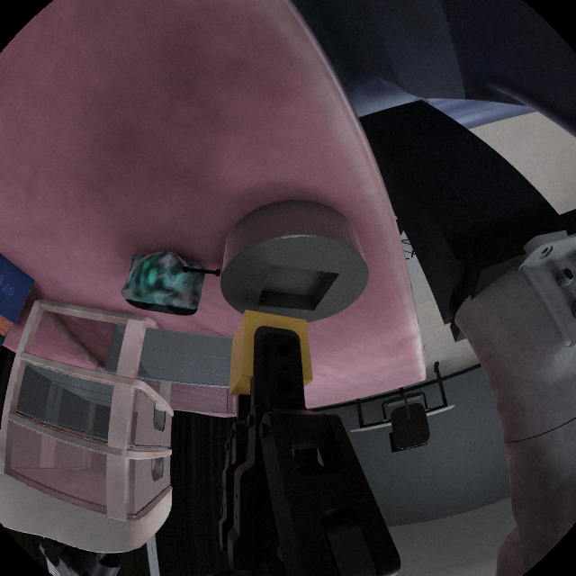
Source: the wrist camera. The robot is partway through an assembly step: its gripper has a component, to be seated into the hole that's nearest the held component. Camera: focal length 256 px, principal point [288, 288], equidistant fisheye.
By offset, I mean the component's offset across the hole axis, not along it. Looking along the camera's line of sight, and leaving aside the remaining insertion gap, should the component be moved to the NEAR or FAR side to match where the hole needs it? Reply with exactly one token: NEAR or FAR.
NEAR
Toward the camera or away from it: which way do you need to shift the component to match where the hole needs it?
Toward
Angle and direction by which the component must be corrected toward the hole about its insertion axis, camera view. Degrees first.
6° counterclockwise
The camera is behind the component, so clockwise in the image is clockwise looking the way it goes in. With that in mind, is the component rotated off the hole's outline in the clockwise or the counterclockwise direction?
It's rotated off in the clockwise direction.
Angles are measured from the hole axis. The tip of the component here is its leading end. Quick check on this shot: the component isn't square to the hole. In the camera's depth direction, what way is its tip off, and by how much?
Away from the camera, 4°
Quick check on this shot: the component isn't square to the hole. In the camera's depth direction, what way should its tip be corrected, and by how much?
Toward the camera, 4°
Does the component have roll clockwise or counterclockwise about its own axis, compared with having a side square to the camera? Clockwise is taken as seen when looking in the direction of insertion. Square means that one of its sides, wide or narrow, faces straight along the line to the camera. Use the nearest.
Clockwise
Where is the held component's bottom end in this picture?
[266, 331]
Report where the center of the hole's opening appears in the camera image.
[295, 290]
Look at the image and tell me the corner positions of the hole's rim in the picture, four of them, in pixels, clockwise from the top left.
[271, 264], [339, 273], [314, 310], [257, 305]
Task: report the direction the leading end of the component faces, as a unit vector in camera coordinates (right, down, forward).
[-0.05, -0.77, 0.64]
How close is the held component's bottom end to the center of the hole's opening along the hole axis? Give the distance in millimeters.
22.2 mm
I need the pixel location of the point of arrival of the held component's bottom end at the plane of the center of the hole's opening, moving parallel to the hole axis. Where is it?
[266, 297]
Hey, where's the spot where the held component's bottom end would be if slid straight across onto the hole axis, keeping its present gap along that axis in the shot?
[298, 324]
